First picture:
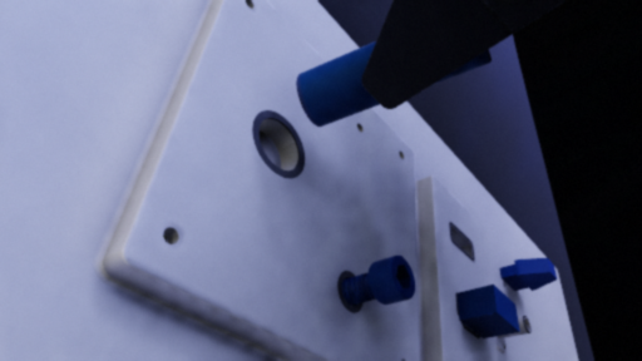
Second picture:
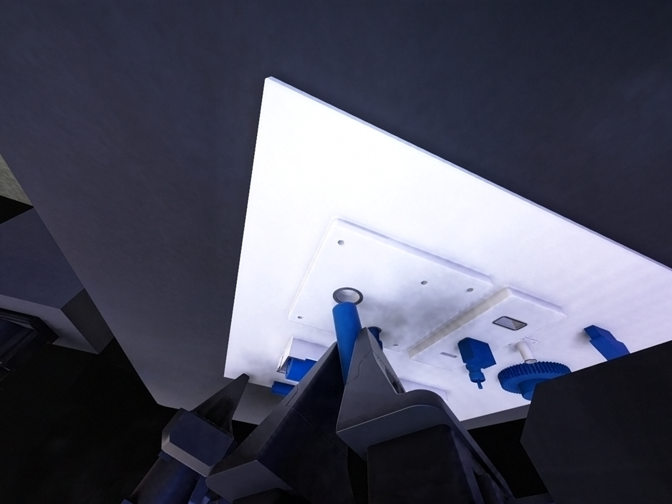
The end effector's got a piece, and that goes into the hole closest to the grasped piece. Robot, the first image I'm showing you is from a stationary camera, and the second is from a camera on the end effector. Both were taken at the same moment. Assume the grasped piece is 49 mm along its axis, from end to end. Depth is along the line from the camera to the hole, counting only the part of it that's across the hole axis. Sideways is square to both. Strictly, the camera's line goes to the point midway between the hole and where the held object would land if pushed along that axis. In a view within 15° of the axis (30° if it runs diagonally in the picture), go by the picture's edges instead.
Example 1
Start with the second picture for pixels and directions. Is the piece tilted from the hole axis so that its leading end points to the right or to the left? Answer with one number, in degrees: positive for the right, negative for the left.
-14
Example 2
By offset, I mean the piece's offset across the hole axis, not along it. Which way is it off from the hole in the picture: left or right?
Left
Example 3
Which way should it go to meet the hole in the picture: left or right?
Right
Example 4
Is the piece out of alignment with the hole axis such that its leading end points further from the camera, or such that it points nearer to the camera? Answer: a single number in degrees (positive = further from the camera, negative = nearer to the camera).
1
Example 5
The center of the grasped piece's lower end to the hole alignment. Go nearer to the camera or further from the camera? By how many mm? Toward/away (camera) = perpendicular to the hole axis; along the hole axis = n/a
7.0 mm further
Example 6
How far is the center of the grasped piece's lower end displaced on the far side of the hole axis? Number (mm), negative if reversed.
-7.0
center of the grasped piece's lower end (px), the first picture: (309, 100)
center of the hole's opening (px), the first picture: (280, 144)
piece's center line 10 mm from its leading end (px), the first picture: (340, 88)
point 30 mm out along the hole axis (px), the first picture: (360, 99)
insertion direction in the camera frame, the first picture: [-0.76, 0.35, 0.55]
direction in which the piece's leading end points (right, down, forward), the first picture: [-0.89, 0.30, 0.35]
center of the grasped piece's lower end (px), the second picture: (344, 308)
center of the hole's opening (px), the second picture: (347, 297)
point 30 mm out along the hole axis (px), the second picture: (345, 336)
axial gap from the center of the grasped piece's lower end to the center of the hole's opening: 14.6 mm
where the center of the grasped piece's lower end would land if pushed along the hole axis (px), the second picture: (345, 290)
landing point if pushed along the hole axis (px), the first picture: (273, 122)
